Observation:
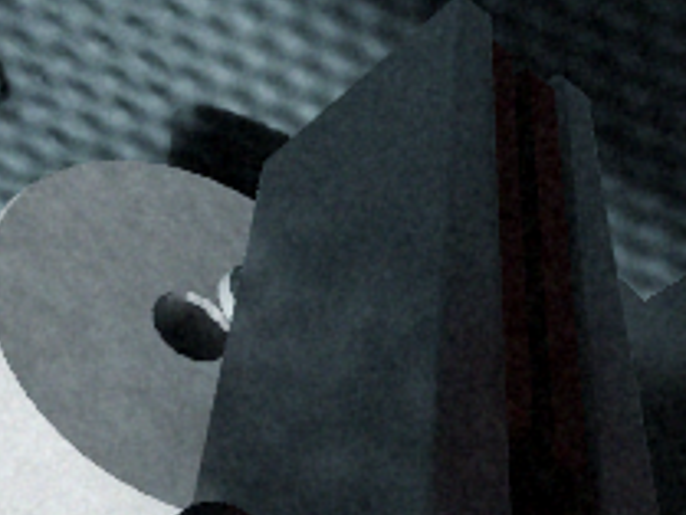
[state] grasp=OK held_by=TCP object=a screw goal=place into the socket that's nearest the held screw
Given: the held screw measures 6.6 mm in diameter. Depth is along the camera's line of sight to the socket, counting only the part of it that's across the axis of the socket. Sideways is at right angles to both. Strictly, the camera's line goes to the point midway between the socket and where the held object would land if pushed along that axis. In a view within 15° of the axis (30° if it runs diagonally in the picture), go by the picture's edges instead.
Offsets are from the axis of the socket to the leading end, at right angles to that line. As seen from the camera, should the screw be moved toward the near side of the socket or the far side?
far

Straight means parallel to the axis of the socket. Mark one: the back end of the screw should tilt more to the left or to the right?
left

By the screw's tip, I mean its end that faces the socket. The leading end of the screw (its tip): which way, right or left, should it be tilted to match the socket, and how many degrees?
Right, 15.7°

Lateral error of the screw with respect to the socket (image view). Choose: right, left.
Right
